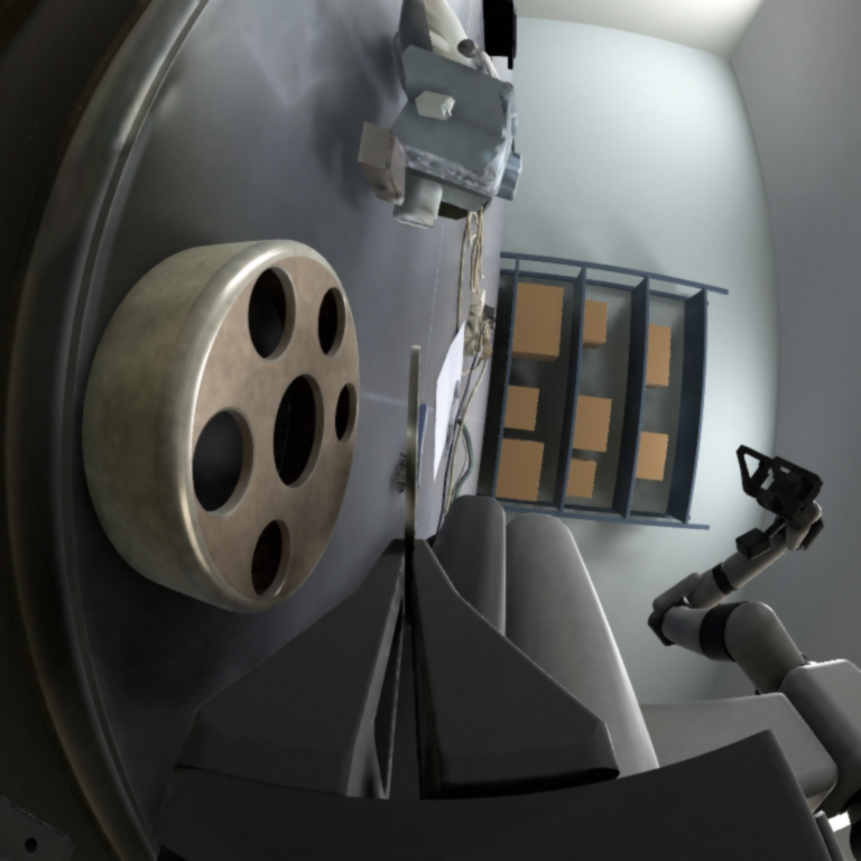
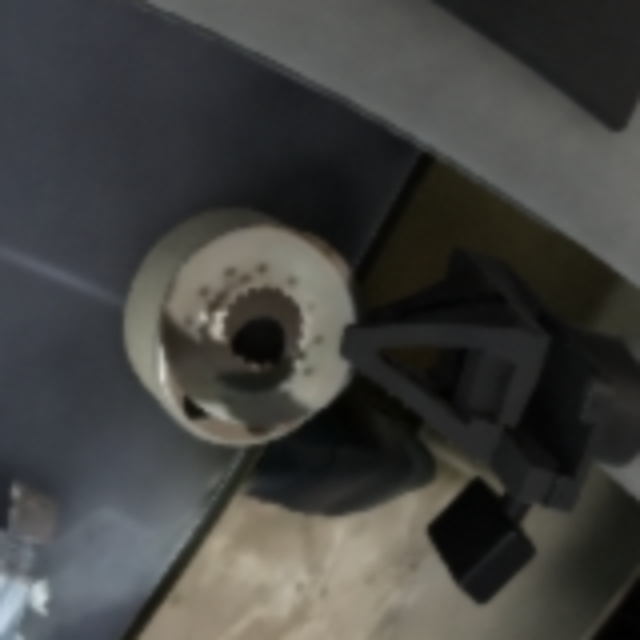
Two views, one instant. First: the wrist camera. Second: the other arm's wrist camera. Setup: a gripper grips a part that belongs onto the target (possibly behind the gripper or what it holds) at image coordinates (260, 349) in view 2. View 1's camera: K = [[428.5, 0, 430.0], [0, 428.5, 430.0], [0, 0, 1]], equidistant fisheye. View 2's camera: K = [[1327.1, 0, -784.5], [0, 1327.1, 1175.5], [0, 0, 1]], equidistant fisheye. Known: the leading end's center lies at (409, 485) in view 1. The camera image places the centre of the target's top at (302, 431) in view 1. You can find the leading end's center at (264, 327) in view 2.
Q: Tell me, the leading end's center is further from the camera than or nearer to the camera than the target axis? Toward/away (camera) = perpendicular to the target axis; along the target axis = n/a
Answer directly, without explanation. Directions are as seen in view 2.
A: nearer
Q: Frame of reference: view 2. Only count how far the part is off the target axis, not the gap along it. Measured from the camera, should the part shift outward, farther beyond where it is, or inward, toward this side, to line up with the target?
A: Outward
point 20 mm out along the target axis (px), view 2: (285, 374)
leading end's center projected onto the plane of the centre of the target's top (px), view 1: (335, 474)
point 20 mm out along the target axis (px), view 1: (370, 440)
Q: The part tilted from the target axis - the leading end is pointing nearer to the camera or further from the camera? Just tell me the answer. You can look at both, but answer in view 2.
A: further
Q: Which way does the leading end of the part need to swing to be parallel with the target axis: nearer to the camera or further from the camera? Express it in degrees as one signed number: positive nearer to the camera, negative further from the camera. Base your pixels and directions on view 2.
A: 9
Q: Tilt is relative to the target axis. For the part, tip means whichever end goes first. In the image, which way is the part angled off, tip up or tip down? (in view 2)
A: Tip up
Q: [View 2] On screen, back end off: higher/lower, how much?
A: Lower, 7°
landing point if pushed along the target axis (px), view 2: (229, 294)
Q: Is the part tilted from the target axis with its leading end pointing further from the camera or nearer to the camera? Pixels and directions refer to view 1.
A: nearer
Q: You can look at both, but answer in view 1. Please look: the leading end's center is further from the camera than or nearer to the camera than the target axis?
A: further
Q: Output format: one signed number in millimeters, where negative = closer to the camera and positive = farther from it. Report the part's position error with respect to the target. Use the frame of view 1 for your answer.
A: 31
